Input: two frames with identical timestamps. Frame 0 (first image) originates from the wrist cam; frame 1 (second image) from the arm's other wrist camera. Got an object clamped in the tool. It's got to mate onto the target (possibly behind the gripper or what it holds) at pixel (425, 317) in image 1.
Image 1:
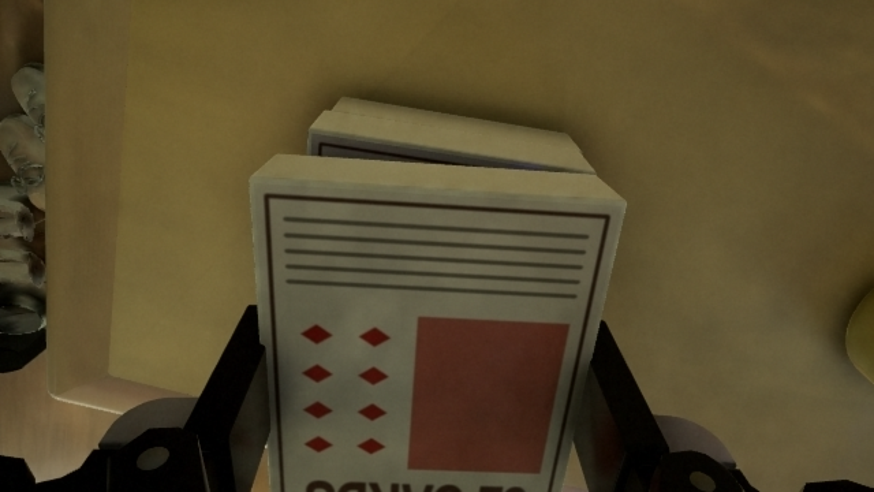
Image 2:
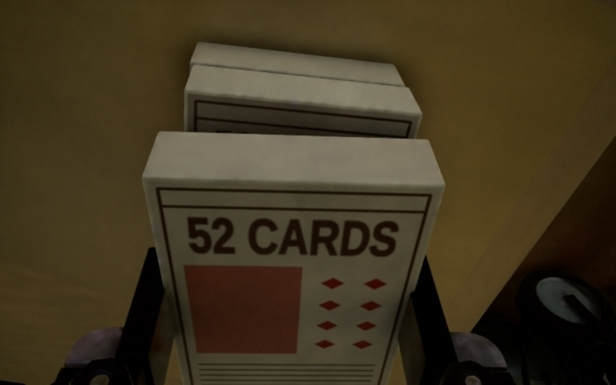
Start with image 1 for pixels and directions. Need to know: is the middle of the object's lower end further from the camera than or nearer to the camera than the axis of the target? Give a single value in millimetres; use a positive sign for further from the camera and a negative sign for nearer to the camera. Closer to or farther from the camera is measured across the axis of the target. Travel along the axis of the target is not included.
-0.3
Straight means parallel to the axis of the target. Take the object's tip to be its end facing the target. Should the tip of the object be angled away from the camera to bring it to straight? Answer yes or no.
no
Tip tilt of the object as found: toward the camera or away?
As found, the tip is tilted 5° away from the camera.
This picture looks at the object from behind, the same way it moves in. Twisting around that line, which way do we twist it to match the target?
Clockwise.
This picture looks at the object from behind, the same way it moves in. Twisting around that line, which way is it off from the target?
Counterclockwise.
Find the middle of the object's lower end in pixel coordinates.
x=424, y=351
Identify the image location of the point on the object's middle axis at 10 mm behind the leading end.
x=424, y=377
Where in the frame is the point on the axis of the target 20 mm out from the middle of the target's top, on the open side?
x=424, y=369
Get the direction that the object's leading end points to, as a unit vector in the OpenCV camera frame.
[-0.03, -0.39, 0.92]
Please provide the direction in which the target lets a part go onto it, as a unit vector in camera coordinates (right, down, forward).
[0.00, -0.46, 0.89]
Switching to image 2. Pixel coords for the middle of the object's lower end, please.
x=289, y=261
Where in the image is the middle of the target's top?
x=288, y=230
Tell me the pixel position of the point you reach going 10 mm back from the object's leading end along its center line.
x=289, y=288
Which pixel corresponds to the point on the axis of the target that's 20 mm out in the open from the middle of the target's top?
x=290, y=275
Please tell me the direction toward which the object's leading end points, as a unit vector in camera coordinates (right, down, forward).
[-0.03, -0.64, 0.77]
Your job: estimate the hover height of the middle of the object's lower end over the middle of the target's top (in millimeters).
13.9 mm
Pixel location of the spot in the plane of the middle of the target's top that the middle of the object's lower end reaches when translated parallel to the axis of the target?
x=288, y=231
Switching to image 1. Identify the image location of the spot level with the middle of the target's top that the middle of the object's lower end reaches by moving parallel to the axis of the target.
x=425, y=316
